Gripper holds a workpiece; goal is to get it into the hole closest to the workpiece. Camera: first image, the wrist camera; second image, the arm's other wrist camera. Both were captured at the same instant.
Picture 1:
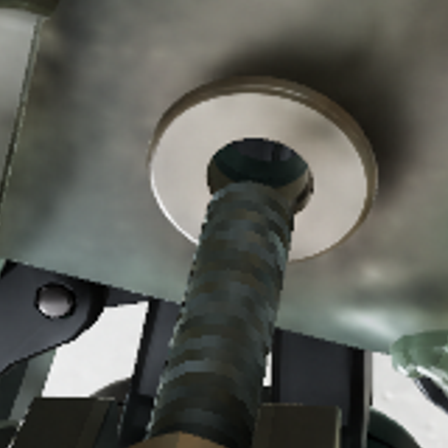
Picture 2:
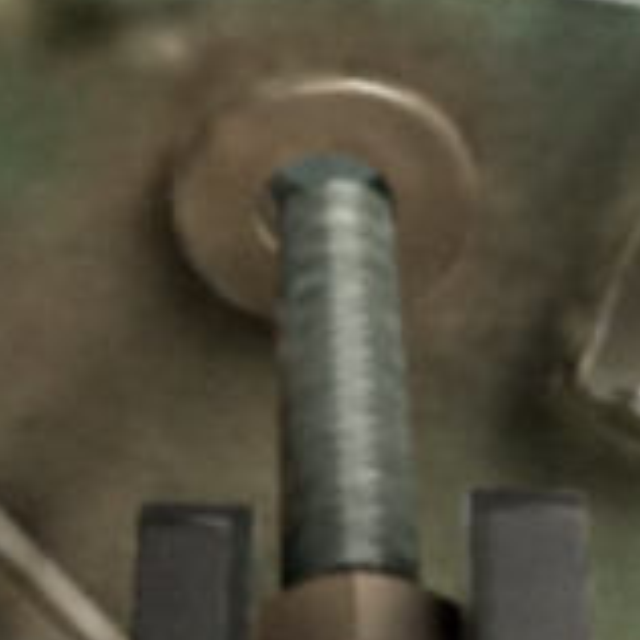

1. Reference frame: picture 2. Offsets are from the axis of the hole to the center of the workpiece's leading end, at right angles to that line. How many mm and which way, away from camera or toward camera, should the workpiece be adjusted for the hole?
1.7 mm away from the camera.

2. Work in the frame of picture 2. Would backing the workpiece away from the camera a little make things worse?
No

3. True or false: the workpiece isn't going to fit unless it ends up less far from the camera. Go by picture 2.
False

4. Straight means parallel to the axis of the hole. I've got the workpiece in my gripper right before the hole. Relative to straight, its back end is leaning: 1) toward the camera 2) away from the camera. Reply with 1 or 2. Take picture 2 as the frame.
2
